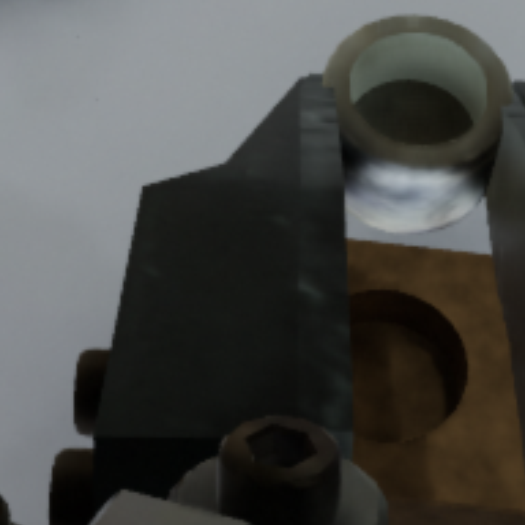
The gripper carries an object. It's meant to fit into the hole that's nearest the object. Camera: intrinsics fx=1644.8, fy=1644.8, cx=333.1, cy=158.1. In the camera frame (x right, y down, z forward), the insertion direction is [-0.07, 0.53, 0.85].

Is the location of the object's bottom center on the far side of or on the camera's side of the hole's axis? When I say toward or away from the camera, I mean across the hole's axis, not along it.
Far side

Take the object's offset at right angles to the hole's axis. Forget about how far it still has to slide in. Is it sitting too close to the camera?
No
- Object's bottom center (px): (404, 168)
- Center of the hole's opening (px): (384, 363)
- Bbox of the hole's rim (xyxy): [301, 289, 467, 442]
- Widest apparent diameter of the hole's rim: 168 px
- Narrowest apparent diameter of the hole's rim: 151 px
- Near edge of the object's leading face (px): (388, 241)
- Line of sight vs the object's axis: 33.0°
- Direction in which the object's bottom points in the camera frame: [-0.06, 0.54, 0.84]
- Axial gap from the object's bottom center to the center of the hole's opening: 27 mm
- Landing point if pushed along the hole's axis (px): (375, 312)
